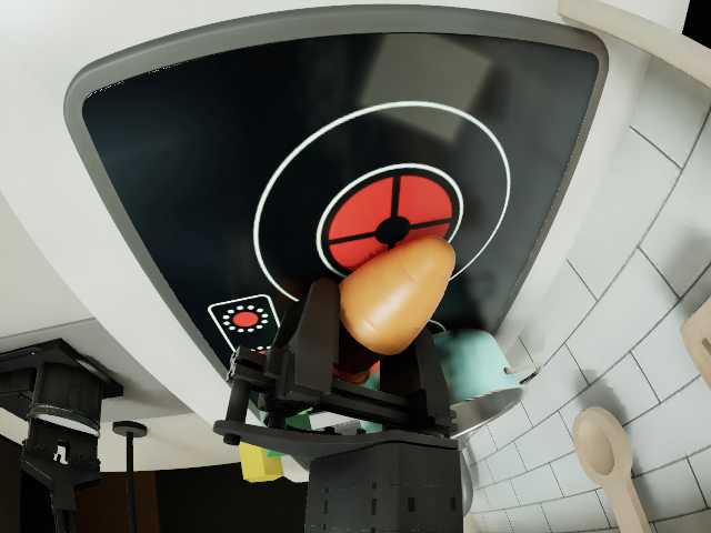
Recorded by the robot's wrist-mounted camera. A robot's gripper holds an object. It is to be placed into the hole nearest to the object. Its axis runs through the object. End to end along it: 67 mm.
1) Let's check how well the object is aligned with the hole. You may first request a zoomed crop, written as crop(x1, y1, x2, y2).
crop(270, 180, 540, 450)
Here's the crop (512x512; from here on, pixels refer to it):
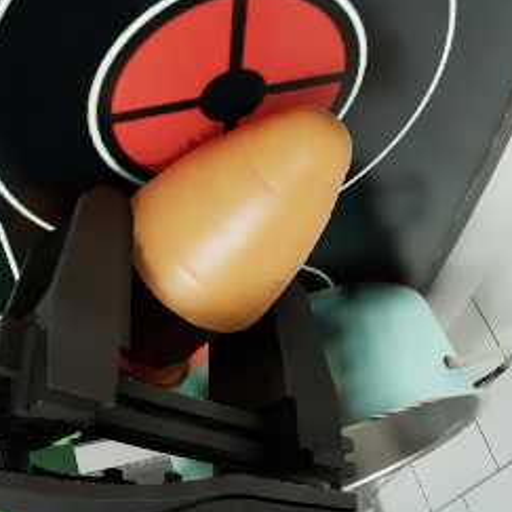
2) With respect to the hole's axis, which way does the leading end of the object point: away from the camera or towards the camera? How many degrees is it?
7 degrees away
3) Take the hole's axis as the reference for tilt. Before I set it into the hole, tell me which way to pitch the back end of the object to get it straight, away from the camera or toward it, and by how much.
Away from the camera by 7°
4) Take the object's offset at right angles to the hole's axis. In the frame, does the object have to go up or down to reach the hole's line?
It has to go down in the frame.
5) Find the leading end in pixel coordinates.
(140, 309)
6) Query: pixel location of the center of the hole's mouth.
(136, 323)
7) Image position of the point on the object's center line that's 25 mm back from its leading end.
(204, 250)
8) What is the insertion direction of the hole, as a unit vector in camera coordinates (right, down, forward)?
[-0.66, 0.62, 0.42]
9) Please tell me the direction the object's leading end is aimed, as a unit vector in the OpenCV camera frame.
[-0.56, 0.63, 0.53]
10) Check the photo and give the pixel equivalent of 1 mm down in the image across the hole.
4.1
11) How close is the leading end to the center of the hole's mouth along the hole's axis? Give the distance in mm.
4.7 mm
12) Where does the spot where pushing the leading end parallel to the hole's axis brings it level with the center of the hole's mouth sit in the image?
(127, 319)
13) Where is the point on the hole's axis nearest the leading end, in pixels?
(149, 313)
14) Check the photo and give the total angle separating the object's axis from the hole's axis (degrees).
8
